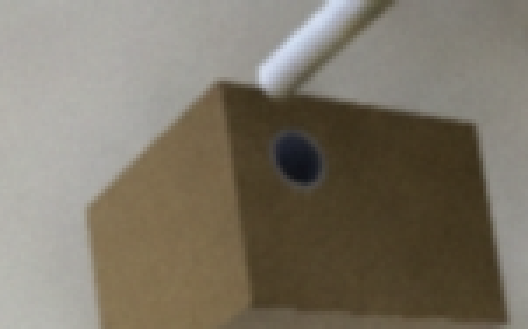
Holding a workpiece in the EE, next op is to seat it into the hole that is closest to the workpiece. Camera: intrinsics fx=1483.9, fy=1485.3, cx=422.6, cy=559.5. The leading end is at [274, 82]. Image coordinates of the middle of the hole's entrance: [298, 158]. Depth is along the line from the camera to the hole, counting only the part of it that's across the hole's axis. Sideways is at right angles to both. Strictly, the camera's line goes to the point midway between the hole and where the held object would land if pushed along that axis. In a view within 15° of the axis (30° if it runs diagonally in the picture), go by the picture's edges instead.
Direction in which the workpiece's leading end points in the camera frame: [-0.62, 0.26, 0.74]

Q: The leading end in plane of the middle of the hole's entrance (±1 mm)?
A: No
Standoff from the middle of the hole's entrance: 5 mm
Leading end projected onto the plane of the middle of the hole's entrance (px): [253, 101]
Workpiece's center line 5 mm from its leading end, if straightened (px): [297, 61]

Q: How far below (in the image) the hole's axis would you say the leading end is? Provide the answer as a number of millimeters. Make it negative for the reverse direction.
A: -8

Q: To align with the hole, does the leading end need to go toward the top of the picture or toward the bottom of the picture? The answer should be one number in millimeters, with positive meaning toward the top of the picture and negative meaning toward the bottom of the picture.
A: -8

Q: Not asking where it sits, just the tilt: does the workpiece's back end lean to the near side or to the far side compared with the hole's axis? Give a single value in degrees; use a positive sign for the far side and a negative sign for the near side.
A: 5
